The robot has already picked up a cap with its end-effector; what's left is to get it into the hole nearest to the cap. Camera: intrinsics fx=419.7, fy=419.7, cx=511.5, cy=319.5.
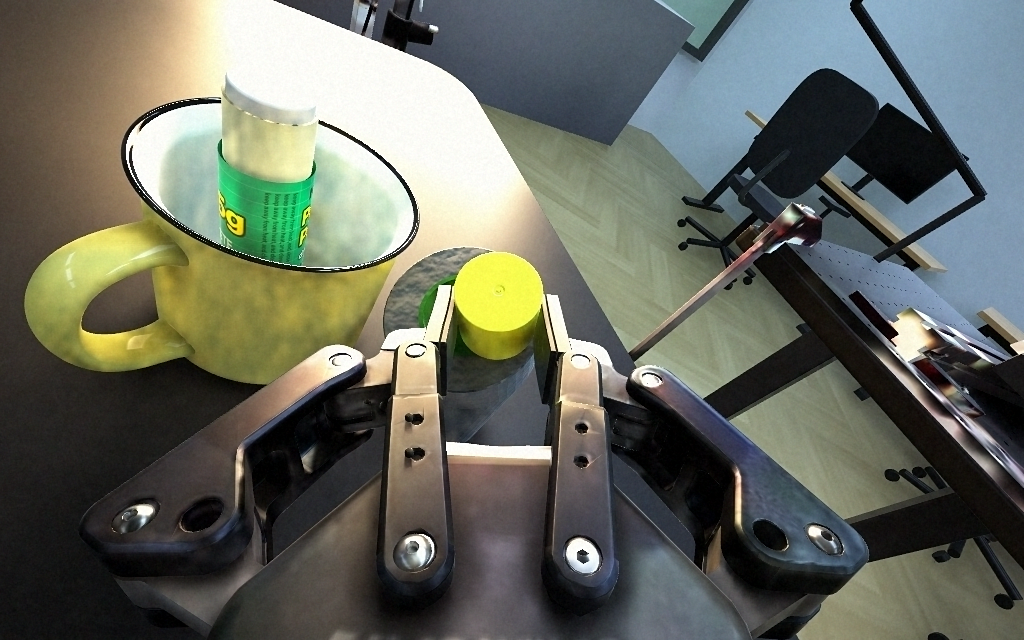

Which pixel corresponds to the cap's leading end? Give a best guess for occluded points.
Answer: (497, 323)
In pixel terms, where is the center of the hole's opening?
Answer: (463, 313)
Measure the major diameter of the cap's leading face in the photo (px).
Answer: 76 px
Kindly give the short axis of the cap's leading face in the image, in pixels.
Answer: 70 px
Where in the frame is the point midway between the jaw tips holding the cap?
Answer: (496, 313)
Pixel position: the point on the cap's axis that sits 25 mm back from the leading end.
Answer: (498, 295)
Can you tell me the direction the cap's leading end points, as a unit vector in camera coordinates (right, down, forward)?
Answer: [-0.05, 0.39, 0.92]
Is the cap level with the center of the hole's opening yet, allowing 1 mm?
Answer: no
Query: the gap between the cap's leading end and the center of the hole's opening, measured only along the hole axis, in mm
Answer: 5.2 mm
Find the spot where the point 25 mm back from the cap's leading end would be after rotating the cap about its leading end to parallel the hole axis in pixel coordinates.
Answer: (495, 294)
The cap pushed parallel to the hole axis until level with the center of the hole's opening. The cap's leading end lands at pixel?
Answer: (497, 328)
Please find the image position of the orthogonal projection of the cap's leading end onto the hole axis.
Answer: (462, 308)
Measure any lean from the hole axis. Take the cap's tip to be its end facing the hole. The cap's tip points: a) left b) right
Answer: a
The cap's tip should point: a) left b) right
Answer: b
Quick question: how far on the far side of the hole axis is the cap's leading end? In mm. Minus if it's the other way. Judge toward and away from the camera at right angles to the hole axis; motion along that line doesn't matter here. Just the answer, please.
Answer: -8.6
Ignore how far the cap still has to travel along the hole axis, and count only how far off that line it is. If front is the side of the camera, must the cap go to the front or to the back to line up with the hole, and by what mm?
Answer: To the back, 8.6 mm.
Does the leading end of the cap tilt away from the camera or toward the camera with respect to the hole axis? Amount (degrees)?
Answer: away, 1 degree
